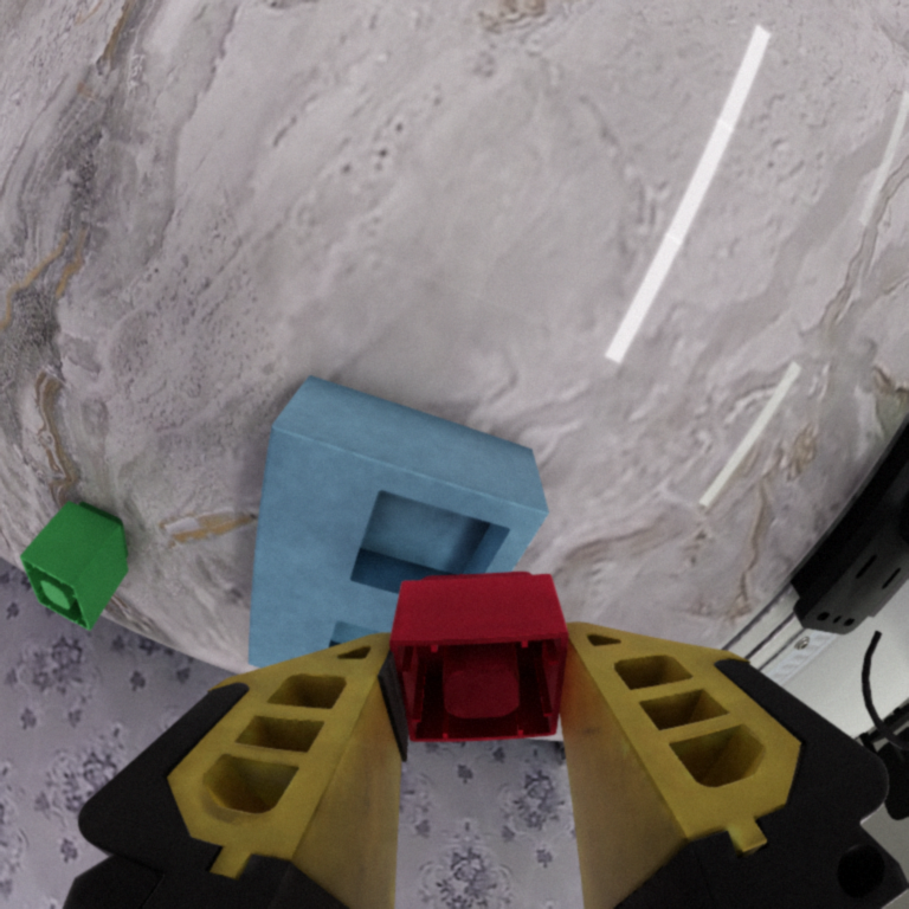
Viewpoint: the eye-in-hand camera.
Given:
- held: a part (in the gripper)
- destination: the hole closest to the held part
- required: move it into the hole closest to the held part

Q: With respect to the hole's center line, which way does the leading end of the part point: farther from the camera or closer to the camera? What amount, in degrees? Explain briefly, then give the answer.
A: If it were straight, the part would be seen about 52° from end-on
It's seen about 40° from end-on
Its tail end leans 52 - 40 = 12° closer to the camera, so its leading end points farther from the camera
Final answer: Farther, 12°

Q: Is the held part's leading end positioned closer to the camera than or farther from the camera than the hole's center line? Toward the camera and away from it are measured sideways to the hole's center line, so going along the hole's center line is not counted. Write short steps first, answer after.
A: Leading end at (478, 618), hole at (425, 557)
Gap along the axis ≈ 22.3 mm
Pushed straight in, it lands at (475, 554)
Its miss has a component of 3.8 px closer to the camera
Scale that way ≈ 2.62 px/mm
Offset = 3.8 / 2.62 = 1.5 mm
Final answer: Closer

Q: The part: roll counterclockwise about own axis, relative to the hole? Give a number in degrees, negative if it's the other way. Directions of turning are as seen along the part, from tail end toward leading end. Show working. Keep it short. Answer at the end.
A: Across its leading end, its midline runs from (422, 620) to (534, 615)
Matched to the hole, that would run from (424, 602) to (528, 632)
So it's rolled about 24° counterclockwise
Final answer: 24

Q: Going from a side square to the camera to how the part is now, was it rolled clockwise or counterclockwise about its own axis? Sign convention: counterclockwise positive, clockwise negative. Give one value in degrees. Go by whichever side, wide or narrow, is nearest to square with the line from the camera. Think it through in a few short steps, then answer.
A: Across its leading end, its midline runs from (422, 620) to (534, 615)
Square to the camera, that would run from (422, 620) to (534, 615)
So it's rolled about 0°
Final answer: 0

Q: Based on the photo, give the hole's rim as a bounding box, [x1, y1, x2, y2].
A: [349, 489, 511, 610]

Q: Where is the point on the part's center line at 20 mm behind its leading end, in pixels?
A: (480, 680)

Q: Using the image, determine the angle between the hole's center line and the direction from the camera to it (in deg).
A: 44°

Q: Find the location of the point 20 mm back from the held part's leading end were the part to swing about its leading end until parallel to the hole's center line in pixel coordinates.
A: (481, 691)
